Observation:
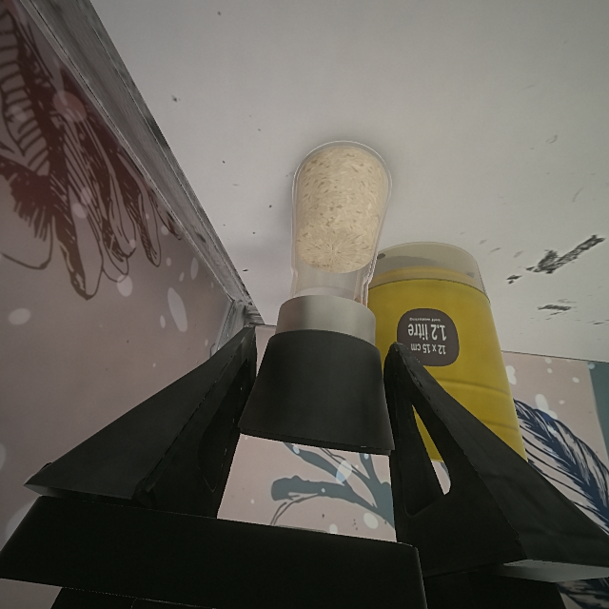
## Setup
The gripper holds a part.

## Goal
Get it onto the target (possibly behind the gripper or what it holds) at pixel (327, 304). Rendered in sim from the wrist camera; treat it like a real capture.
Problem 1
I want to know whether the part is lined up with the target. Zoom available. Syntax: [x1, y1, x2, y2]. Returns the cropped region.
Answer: [240, 220, 490, 470]
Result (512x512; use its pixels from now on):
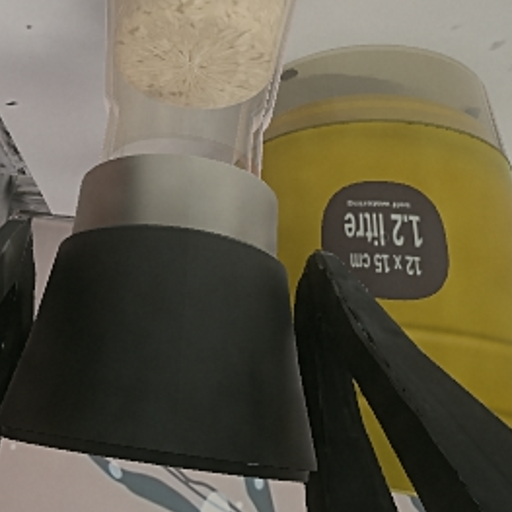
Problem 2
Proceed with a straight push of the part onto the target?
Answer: No. Shift the part 1.8 mm away from the camera. Then guide it straight on.
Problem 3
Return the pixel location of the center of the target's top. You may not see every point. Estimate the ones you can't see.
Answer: [178, 173]
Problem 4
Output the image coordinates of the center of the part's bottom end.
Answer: [177, 198]
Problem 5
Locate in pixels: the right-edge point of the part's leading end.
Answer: [275, 209]
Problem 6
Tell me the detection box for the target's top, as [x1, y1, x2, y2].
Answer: [99, 132, 261, 205]
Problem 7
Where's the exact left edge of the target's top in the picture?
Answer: [99, 164]
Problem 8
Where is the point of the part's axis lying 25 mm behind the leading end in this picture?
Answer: [166, 302]
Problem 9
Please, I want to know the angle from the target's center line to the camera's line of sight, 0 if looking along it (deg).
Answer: 64
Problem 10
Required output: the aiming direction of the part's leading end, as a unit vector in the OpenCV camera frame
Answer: [0.13, -0.90, 0.42]
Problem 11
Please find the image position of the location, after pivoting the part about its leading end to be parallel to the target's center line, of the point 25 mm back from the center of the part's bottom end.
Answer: [164, 301]
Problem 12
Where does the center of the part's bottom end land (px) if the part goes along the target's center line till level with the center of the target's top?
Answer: [180, 170]
